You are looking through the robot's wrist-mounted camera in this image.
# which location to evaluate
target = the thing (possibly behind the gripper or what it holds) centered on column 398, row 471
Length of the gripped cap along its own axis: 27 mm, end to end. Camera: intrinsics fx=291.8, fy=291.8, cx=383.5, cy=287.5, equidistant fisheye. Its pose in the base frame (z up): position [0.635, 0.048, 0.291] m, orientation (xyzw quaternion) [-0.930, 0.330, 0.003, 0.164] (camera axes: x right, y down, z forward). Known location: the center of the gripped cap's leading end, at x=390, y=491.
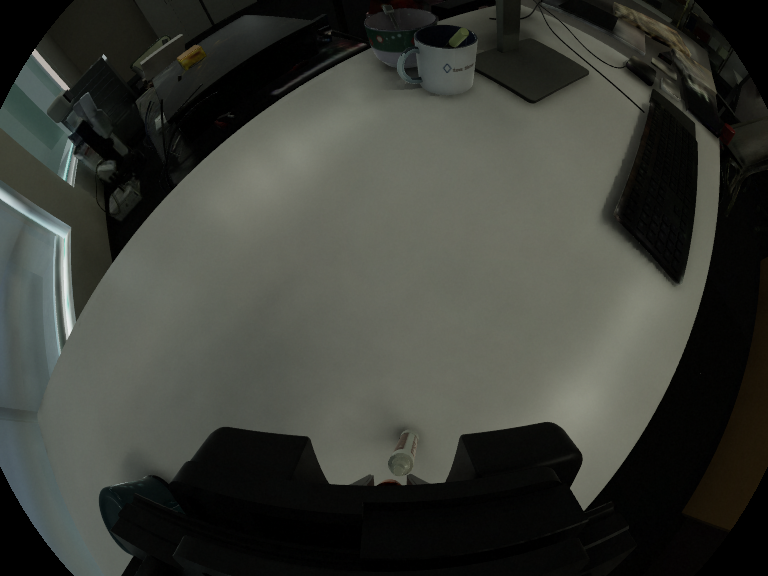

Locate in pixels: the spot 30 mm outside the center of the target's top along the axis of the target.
x=394, y=487

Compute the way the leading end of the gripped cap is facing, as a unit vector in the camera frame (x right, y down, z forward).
[0.08, 0.46, 0.88]

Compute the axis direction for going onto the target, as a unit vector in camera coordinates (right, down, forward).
[0.11, 0.30, 0.95]

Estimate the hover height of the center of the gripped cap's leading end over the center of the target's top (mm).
22.9

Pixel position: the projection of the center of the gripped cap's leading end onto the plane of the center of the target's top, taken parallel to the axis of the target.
x=393, y=478

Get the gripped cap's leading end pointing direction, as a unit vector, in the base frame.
[-0.13, -0.11, -0.99]

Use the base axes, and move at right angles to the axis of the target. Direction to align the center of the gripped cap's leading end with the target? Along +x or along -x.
+x

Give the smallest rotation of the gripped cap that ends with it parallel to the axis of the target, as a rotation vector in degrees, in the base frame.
[7, -7, 0]

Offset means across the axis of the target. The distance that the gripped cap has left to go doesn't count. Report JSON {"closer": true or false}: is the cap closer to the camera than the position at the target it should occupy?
{"closer": false}

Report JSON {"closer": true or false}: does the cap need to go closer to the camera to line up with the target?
{"closer": true}

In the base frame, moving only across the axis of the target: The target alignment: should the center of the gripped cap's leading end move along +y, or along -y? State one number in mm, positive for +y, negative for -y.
2.2

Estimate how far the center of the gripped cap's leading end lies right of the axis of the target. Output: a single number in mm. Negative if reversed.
-1.7

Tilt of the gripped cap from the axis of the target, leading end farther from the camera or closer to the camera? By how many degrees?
Hard to tell from this view: probably between 0 degrees and 32 degrees farther. I'd look again from closer, or from another side.
